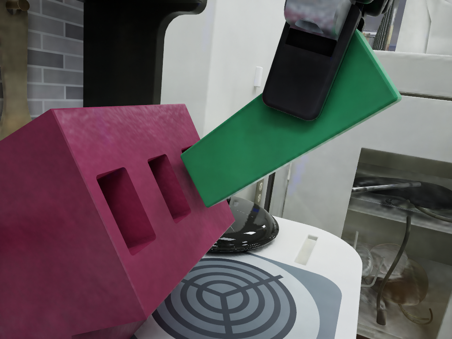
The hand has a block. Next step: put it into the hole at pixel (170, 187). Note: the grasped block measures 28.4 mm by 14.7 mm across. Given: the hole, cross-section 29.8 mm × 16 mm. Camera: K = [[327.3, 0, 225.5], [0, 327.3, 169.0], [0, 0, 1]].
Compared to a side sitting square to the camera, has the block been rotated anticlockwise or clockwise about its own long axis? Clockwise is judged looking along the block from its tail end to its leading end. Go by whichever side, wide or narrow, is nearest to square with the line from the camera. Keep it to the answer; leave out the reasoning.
Clockwise
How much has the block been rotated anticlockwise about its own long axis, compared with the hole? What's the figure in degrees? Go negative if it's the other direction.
-7
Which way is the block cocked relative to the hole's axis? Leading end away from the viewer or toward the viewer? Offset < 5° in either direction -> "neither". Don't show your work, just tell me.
Away
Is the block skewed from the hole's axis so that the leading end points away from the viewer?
Yes
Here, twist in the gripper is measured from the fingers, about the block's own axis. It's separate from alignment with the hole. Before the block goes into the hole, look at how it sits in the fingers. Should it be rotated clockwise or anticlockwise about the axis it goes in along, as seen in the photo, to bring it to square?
It should be rotated anticlockwise.
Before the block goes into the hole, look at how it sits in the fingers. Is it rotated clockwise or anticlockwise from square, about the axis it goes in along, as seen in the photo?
It's rotated clockwise from square.
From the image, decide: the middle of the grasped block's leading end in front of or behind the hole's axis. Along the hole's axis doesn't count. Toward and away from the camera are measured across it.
Behind
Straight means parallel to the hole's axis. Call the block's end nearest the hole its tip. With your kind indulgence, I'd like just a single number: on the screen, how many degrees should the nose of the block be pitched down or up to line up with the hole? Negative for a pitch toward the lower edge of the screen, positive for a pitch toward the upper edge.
+9°
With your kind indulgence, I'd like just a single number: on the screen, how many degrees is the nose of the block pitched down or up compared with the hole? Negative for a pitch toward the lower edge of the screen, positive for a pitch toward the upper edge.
-9°
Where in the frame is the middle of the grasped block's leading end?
(201, 179)
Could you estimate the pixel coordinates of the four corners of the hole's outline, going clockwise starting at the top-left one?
(146, 159), (166, 153), (191, 212), (175, 224)
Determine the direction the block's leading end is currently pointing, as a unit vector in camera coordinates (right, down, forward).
[-0.70, 0.45, 0.56]
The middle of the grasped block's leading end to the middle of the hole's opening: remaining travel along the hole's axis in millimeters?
6.3 mm
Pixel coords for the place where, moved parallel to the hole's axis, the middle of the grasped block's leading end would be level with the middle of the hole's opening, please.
(190, 183)
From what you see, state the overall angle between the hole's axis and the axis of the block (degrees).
14
